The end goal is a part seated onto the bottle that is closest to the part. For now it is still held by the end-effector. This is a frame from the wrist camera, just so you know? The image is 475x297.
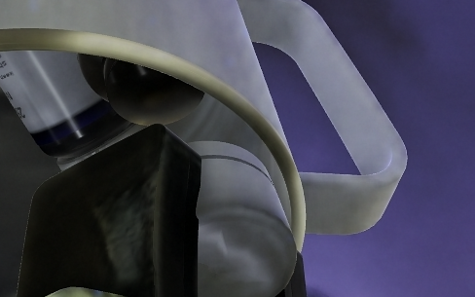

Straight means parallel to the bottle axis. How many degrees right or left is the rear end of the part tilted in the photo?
3° right.
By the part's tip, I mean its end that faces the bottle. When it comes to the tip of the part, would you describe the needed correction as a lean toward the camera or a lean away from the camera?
Toward
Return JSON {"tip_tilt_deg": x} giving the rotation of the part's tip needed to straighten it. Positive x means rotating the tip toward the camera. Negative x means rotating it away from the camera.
{"tip_tilt_deg": 3}
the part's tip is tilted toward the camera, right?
no
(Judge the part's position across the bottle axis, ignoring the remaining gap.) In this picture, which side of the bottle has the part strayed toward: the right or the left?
It has strayed toward the right.
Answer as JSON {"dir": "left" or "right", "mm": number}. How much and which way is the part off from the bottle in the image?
{"dir": "right", "mm": 2}
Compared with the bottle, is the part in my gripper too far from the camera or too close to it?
It's too close to the camera.
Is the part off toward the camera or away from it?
toward
